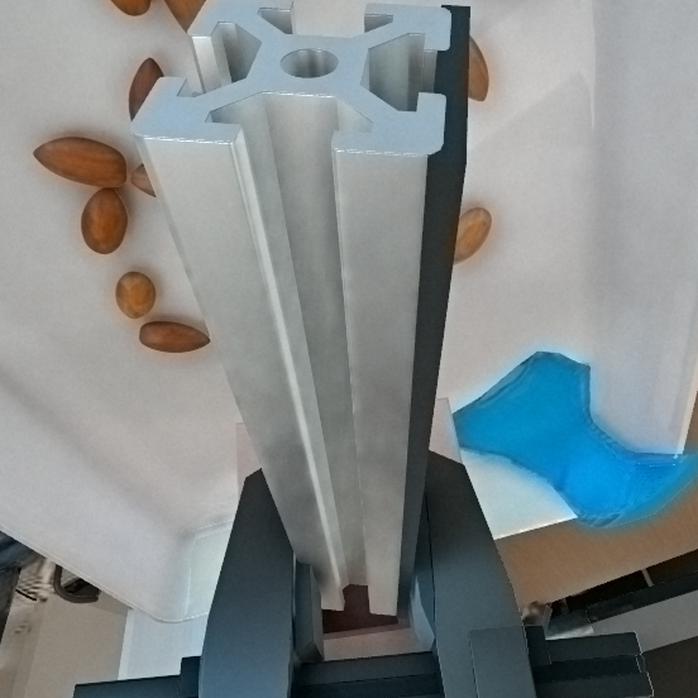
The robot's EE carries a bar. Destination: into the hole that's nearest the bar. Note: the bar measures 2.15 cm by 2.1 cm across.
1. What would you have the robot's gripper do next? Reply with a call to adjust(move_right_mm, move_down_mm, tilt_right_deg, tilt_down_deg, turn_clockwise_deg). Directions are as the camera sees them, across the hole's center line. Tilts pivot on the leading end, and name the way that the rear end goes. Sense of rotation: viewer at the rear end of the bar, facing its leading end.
adjust(-3.9, 0.3, 2, 6, -14)
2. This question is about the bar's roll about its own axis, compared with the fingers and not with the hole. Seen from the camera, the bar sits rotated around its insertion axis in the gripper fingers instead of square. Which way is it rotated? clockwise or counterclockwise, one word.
clockwise
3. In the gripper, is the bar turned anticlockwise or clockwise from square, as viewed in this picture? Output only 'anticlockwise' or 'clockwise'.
clockwise
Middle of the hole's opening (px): (349,580)
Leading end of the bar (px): (365,567)
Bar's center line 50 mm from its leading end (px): (357,480)
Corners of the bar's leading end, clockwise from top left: (327,521), (412,528), (406,619), (312,610)
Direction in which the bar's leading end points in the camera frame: [-0.02, 0.59, 0.81]
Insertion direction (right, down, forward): [-0.05, 0.51, 0.86]
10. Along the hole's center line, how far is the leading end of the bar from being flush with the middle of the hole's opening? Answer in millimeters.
Hard to tell from nearly end-on: roughly 10 to 28 mm. A side view would help.
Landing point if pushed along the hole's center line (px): (364,579)
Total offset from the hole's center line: 3.9 mm
